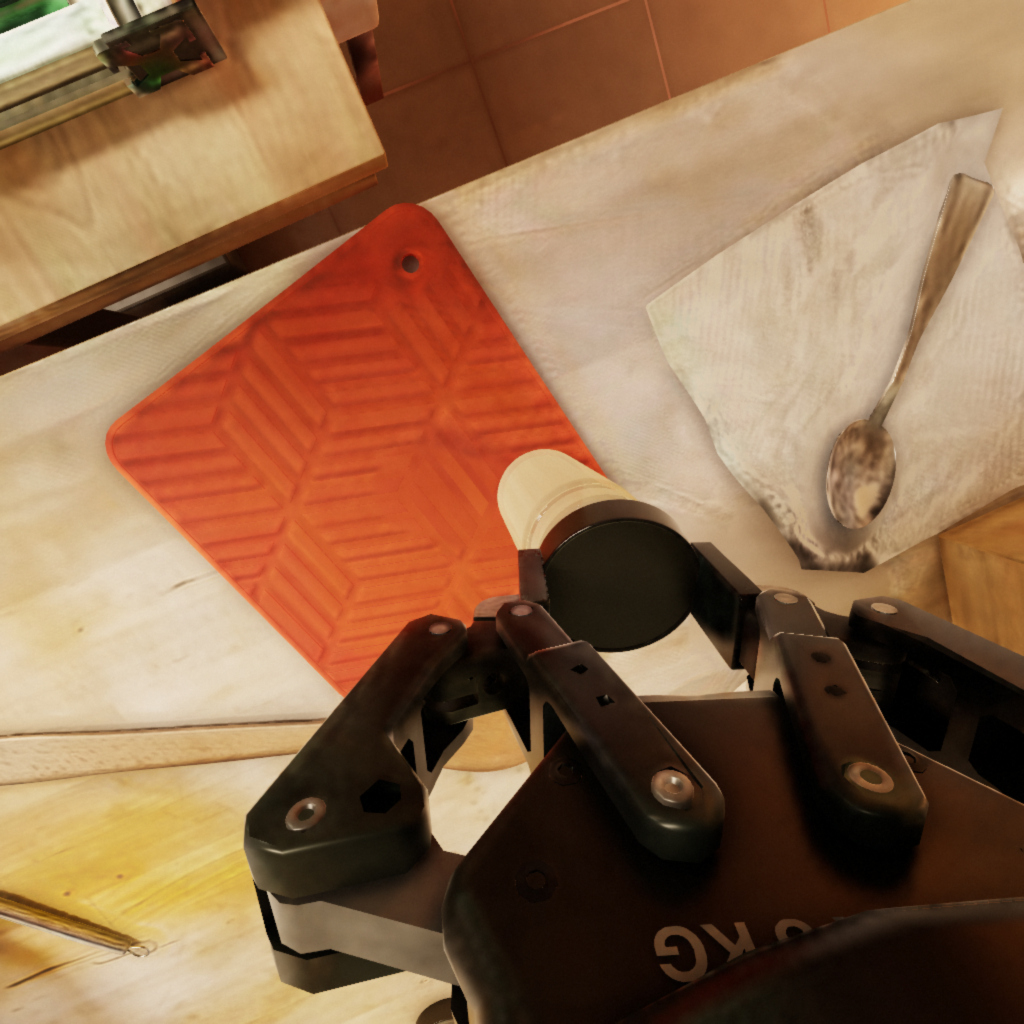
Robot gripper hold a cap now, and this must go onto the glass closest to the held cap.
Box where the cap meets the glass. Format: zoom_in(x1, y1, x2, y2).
zoom_in(510, 420, 800, 710)
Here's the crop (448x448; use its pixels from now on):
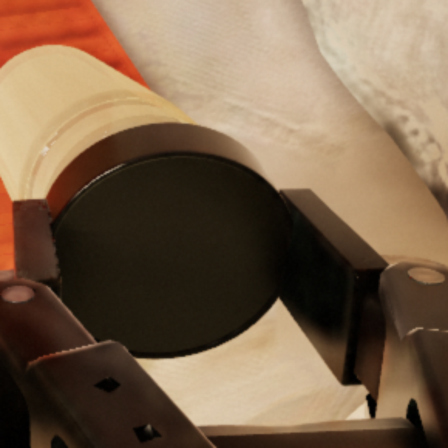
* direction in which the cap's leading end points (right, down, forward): [-0.02, -0.46, 0.89]
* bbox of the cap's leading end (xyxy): [37, 121, 276, 322]
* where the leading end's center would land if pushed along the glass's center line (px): (145, 216)
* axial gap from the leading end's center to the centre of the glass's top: 7.6 mm
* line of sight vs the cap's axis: 36°
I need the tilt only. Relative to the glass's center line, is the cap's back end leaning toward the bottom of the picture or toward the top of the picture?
down
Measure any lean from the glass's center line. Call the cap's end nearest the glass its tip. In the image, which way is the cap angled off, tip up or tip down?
Tip up
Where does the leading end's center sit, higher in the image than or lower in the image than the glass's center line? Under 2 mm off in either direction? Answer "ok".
ok
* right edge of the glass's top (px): (241, 211)
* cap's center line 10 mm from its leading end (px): (167, 257)
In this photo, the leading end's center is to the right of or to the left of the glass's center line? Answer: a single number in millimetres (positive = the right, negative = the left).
0.9
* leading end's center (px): (157, 229)
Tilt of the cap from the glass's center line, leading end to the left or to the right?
right
